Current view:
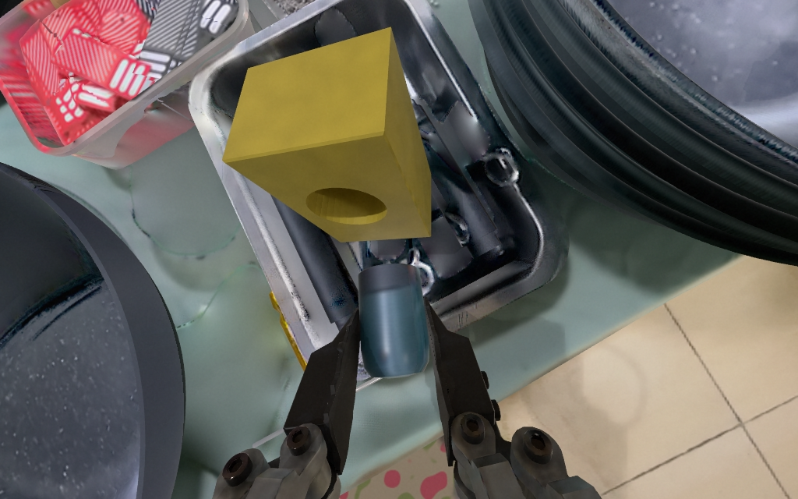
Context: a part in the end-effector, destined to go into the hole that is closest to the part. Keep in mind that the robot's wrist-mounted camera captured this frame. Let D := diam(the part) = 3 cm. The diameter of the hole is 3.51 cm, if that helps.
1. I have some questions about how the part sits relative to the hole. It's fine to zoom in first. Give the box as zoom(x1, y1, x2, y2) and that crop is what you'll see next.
zoom(270, 70, 610, 410)
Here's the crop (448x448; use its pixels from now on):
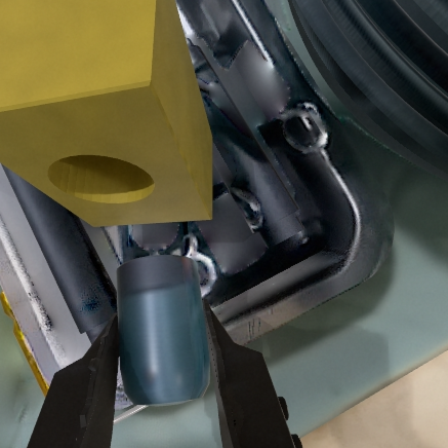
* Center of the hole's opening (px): (102, 182)
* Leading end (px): (156, 267)
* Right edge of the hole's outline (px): (154, 187)
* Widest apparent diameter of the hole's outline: 108 px
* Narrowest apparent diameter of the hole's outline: 46 px
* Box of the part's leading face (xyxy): [116, 254, 196, 278]
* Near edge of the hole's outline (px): (99, 155)
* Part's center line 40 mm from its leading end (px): (167, 384)
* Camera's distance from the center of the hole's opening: 11.8 cm
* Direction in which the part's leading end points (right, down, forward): [-0.10, -0.93, 0.36]
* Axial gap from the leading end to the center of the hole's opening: 24.0 mm
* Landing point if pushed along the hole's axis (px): (159, 207)

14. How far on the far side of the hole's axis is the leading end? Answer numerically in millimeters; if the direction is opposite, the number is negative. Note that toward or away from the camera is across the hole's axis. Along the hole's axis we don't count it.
17.2

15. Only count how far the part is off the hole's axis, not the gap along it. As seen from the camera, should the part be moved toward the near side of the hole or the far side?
near

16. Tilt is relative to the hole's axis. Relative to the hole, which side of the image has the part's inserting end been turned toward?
Left

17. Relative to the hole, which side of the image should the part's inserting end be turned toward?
Right

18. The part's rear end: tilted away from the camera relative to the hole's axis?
No

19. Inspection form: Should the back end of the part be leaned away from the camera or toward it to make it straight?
The back end should be leaned 5° away from the camera.

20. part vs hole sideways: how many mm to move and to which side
21.2 mm, left

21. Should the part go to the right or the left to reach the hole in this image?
The left
